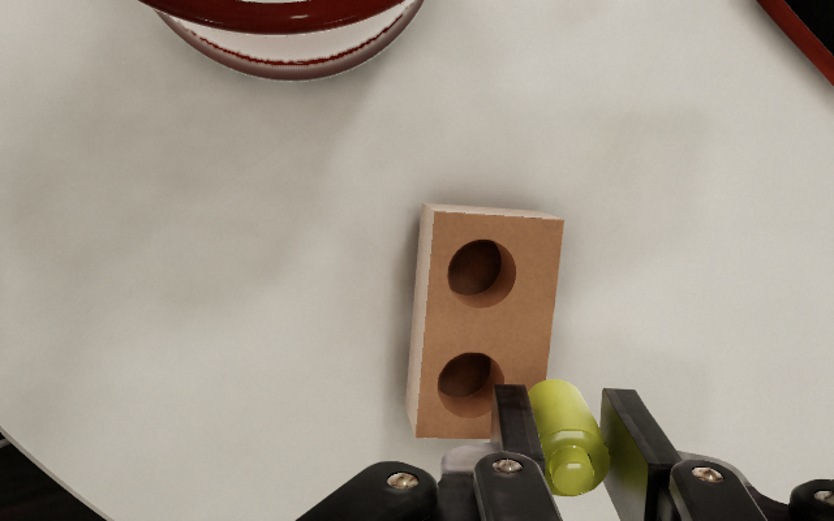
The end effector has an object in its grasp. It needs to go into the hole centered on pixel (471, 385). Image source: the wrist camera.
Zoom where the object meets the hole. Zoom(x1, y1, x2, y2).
zoom(330, 191, 660, 521)
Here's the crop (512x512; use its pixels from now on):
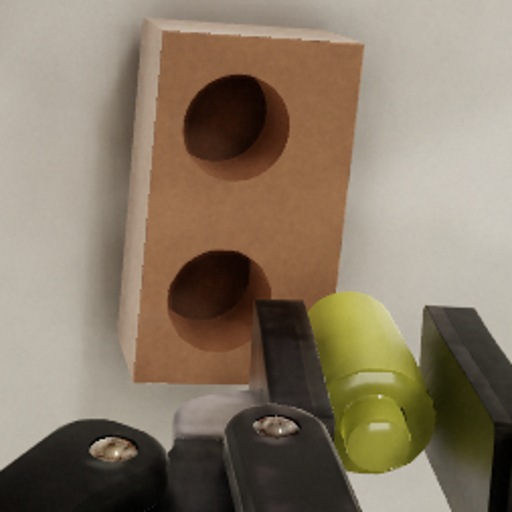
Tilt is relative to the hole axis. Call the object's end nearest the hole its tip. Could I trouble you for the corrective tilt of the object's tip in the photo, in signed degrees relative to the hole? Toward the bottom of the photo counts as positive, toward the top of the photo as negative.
+10°
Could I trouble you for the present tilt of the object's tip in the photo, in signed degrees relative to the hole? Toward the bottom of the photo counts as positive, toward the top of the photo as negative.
-10°
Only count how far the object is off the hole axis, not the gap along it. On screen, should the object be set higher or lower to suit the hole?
lower
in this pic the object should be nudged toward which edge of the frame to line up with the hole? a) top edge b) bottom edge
b
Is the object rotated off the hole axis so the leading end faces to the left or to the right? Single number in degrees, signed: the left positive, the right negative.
-10
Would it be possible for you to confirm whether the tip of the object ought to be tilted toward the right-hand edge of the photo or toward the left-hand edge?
It ought to be tilted toward the left-hand edge.
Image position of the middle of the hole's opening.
(219, 301)
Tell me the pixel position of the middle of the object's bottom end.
(346, 332)
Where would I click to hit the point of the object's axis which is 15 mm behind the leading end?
(362, 386)
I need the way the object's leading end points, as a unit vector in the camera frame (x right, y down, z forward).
[0.03, -0.35, 0.94]
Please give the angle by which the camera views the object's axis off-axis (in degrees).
33
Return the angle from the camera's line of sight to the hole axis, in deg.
24
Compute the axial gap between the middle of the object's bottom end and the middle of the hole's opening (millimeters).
28
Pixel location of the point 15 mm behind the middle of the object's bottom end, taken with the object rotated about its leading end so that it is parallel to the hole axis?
(379, 369)
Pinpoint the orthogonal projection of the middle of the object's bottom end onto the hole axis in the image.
(256, 361)
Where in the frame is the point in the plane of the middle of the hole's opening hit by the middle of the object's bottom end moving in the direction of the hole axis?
(298, 276)
